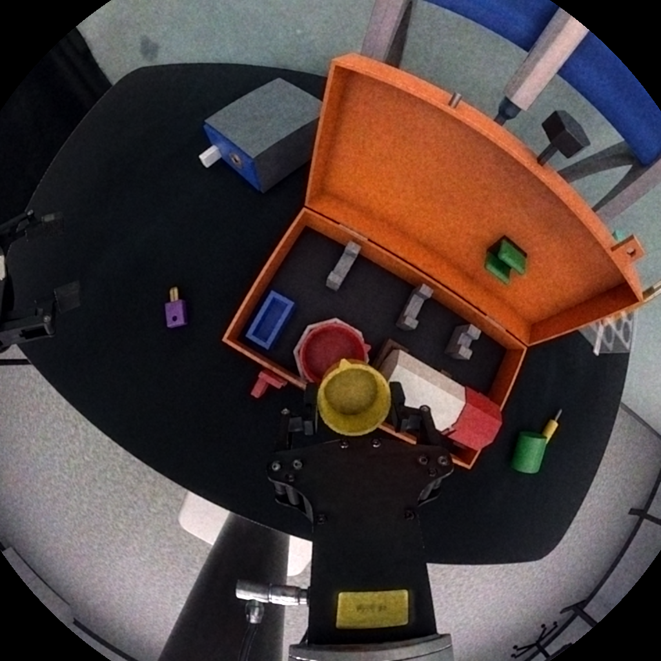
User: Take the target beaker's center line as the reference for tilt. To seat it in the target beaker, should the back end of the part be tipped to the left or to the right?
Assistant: right
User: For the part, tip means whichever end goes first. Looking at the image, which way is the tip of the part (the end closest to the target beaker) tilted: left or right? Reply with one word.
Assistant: right
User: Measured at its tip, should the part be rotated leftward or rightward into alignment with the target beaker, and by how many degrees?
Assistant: Leftward, 4°
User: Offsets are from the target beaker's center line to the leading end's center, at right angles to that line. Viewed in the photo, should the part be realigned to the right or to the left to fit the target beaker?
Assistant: Left
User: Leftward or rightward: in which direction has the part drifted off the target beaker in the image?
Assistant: Rightward
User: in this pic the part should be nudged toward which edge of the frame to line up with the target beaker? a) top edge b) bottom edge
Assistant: a
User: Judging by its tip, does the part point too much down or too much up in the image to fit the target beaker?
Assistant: up
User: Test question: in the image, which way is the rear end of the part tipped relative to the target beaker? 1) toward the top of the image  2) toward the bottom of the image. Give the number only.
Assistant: 2
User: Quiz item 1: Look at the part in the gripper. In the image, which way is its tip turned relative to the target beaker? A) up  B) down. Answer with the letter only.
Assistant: A
